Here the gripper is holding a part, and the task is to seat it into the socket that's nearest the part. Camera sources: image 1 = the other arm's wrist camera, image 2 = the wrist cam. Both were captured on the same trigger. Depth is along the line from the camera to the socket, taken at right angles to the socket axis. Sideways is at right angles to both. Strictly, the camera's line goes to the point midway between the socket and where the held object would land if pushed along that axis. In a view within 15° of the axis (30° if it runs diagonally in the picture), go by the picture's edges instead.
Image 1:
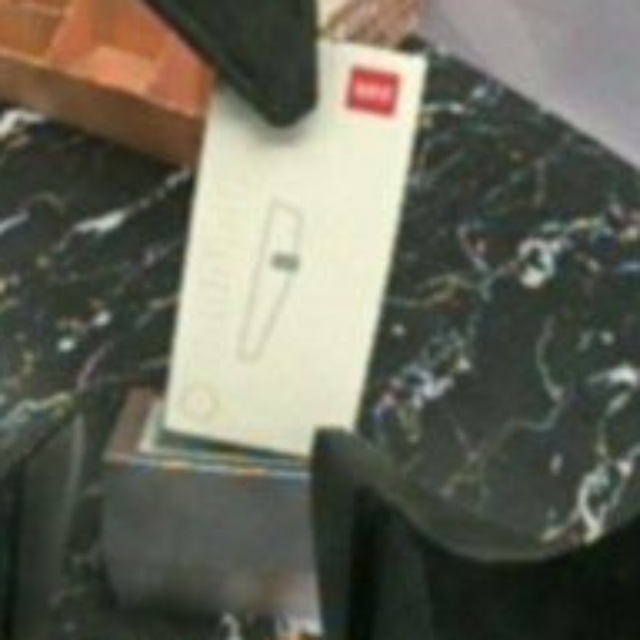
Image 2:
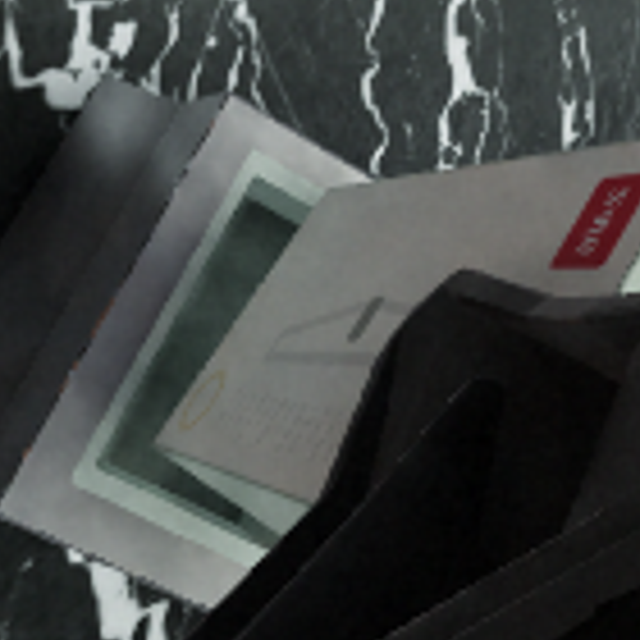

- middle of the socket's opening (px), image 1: (245, 432)
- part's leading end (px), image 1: (258, 424)
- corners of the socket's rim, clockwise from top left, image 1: (164, 402), (324, 416), (340, 464), (151, 448)
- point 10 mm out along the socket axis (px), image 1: (249, 402)
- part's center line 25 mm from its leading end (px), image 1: (272, 346)
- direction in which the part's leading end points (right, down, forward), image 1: [-0.16, 0.95, 0.25]
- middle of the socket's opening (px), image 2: (267, 364)
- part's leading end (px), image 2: (318, 366)
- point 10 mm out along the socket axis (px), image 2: (285, 370)
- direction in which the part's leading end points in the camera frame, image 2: [-0.47, 0.12, 0.88]
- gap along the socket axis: 5.7 mm
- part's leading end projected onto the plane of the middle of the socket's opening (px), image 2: (307, 363)
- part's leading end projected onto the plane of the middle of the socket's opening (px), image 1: (256, 441)
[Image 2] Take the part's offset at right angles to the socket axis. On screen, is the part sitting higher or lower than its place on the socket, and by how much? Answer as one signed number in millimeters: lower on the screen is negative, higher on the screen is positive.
+2.2 mm
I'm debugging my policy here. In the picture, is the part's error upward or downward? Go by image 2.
Upward
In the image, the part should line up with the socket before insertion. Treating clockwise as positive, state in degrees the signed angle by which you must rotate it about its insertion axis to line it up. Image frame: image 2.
-7.5°
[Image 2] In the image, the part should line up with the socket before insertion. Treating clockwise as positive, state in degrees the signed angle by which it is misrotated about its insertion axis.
+7.5°
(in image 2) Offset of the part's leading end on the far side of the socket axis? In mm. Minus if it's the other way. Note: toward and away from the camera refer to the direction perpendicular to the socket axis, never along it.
6.9
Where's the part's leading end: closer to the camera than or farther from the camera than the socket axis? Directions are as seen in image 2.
farther
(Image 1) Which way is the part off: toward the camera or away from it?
Toward the camera, 6.2 mm.
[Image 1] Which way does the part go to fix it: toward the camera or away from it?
Away from the camera, 6.2 mm.
